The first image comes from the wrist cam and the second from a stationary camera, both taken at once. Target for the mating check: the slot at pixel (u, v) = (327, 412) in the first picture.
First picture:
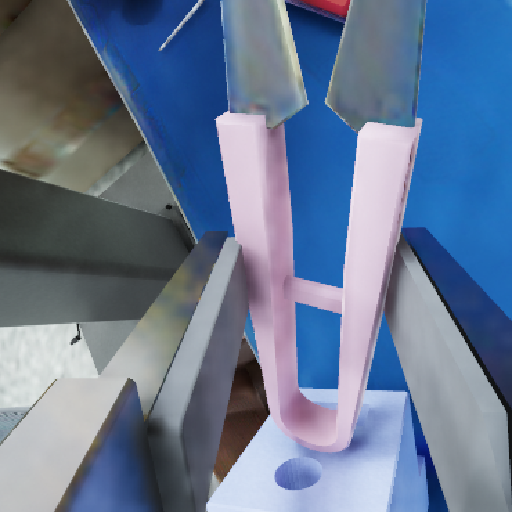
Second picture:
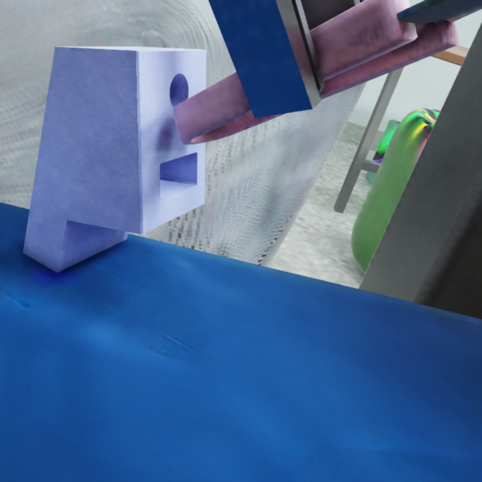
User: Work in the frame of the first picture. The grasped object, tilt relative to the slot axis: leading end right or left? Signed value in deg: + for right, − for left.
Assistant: -6
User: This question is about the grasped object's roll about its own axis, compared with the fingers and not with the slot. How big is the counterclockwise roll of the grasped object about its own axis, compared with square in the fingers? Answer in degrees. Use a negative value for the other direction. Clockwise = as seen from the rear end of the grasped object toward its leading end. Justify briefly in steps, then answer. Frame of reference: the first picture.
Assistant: Across its leading end, its midline runs from [296, 423] to [335, 438]
Square in the fingers, that would run from [294, 431] to [336, 431]
So it's rolled about 22° clockwise
So: -22
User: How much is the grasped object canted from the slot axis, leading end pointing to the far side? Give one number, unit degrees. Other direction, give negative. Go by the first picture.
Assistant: 28
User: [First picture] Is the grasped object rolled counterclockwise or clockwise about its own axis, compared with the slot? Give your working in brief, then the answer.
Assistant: Across its leading end, its midline runs from [296, 423] to [335, 438]
Matched to the slot, that would run from [295, 425] to [336, 436]
So it's rolled about 5° clockwise
So: clockwise
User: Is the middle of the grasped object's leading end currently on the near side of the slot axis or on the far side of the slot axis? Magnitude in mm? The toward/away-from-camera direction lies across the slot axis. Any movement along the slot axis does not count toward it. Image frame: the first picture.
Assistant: near side, 14.2 mm
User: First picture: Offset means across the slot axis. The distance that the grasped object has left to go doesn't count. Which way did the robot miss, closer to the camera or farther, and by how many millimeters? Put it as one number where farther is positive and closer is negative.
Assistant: -14.2 mm
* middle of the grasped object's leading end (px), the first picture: [315, 431]
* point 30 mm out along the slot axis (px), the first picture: [311, 307]
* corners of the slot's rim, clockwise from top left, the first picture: [296, 400], [370, 404], [363, 426], [283, 421]
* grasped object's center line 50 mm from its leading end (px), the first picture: [316, 267]
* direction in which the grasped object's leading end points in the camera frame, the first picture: [0.03, 0.83, 0.56]
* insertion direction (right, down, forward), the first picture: [0.15, 0.98, 0.10]
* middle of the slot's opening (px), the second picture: [179, 175]
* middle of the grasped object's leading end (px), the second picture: [187, 128]
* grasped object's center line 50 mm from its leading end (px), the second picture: [323, 66]
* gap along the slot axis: 3.7 mm
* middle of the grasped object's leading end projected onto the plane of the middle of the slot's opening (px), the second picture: [176, 127]
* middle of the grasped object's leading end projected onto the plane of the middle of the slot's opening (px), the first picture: [317, 445]
